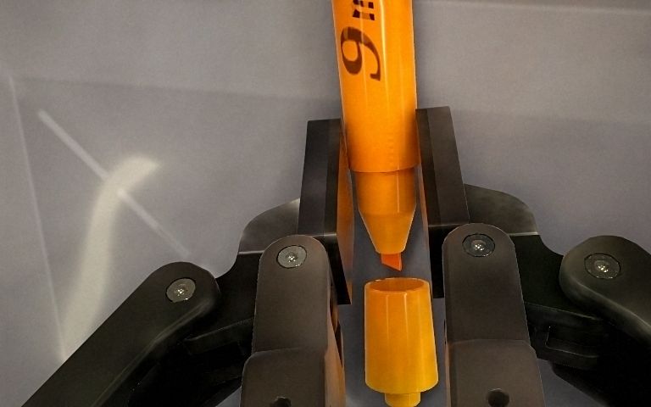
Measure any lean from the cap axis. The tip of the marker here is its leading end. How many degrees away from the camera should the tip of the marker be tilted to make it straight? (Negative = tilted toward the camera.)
-9°

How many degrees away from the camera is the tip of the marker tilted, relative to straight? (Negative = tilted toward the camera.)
9°

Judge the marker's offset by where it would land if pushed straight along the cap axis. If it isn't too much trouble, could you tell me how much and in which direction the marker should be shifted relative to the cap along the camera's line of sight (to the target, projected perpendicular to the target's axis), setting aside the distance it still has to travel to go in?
2 mm away from the camera
